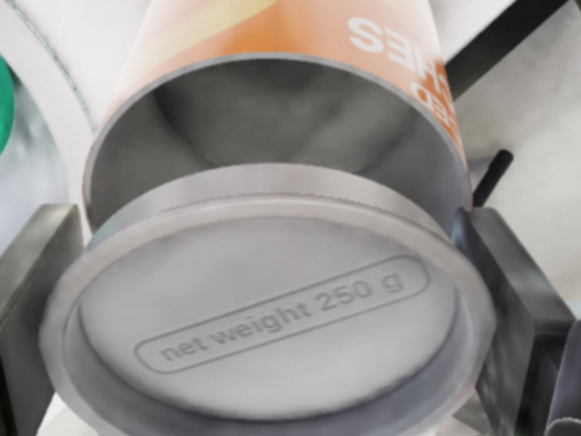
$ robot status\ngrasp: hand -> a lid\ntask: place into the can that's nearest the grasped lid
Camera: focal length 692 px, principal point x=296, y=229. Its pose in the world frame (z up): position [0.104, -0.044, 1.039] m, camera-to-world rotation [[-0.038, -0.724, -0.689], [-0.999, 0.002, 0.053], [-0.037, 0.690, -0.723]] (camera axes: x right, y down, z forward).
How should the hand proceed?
Tilt the lid's rear end 5 degrees left, pivoting on its leading end. Move the lid 5.1 mm to the near side. Then push it straight in.
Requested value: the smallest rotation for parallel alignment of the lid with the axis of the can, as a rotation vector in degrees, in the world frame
[-5, 0, 0]
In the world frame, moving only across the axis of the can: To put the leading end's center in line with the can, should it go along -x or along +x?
+x
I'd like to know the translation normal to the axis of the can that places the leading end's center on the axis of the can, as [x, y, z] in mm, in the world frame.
[5.1, -0.4, 0.0]
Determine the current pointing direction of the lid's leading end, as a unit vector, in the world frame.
[0.00, 0.08, -1.00]
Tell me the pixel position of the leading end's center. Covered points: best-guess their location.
x=270, y=315
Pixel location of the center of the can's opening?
x=277, y=223
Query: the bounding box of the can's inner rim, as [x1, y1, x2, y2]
[90, 58, 464, 337]
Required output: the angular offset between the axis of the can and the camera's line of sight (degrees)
43
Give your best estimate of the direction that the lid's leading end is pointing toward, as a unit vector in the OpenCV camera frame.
[-0.04, -0.69, 0.72]
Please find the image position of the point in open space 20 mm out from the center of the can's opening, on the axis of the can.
x=269, y=316
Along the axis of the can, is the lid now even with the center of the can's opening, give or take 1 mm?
No
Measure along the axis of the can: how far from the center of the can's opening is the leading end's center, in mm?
15.7 mm
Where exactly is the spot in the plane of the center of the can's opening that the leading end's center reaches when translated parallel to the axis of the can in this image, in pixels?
x=276, y=244
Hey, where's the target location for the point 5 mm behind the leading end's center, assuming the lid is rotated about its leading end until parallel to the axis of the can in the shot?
x=268, y=341
